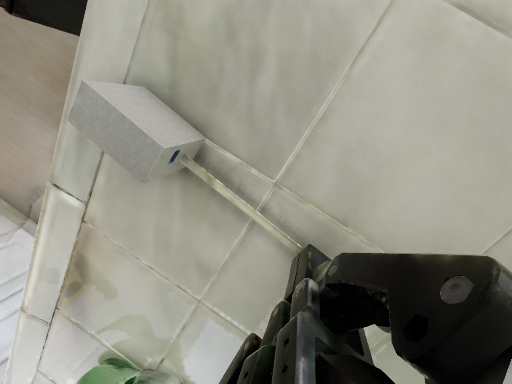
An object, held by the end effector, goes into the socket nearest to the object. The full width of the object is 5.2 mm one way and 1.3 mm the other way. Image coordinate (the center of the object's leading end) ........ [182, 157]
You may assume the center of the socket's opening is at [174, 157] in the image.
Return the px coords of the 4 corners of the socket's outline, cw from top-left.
[175, 151], [180, 149], [172, 162], [167, 164]

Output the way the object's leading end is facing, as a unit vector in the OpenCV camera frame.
[-0.78, -0.62, -0.02]

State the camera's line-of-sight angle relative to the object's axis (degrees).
74

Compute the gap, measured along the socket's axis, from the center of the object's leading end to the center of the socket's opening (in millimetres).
0.5

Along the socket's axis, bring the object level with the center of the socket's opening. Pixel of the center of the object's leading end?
[181, 156]

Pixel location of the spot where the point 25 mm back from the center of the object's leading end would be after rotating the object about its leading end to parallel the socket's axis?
[216, 186]

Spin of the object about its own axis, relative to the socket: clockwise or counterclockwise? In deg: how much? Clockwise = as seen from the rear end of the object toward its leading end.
Hard to tell from this view: somewhere between 19 deg clockwise and 30 deg counterclockwise. I'd look again from closer, or from another side.

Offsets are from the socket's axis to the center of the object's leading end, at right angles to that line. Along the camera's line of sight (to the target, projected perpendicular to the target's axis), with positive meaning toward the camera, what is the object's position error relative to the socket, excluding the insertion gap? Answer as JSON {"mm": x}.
{"mm": -8.6}

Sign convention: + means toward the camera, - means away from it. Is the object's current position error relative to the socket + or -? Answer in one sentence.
The error is -.

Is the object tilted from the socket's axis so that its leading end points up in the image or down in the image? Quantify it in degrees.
1 deg down

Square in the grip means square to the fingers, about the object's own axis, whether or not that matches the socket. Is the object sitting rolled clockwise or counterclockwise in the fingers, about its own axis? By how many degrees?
Unclear from this view: somewhere between 31 deg clockwise and 19 deg counterclockwise. I'd look again from closer, or from another side.
